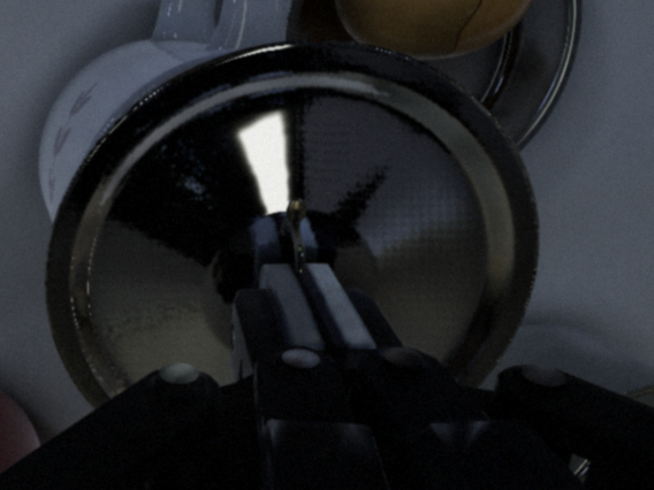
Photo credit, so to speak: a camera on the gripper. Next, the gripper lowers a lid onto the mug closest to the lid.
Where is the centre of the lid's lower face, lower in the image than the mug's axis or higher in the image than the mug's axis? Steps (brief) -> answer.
Leading end at (286, 282), mug at (238, 231)
Gap along the axis ≈ 28.5 mm
Pushed straight on, it lands at (245, 246)
Its miss has a component of 15.6 px down in the image
Scale that way ≈ 4.07 px/mm
Offset = 15.6 / 4.07 = 3.8 mm
So: Lower
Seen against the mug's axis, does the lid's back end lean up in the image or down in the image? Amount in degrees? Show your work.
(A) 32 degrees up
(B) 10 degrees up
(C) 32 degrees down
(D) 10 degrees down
Leading end at (286, 282)
10 mm back along its center line: (294, 305)
If it were straight, that would be at (303, 297)
The difference has a component of 8.2 px down in the image
At about 4.81 px/mm, that's 8.2 / 4.81 = 1.7 mm
Its back end leans asin(1.7 / 10) = 10° that way, so its leading end points up in the image
So: D
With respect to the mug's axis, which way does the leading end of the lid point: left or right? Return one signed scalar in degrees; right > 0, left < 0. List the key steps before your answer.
Leading end at (286, 282)
10 mm back along its center line: (294, 305)
If it were straight, that would be at (303, 297)
The difference has a component of 7.9 px left
At about 4.86 px/mm, that's 7.9 / 4.86 = 1.6 mm
Its back end leans asin(1.6 / 10) = 9° that way, so its leading end points right
So: +9
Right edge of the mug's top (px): (399, 225)
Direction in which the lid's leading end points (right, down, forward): [0.01, -0.50, 0.87]
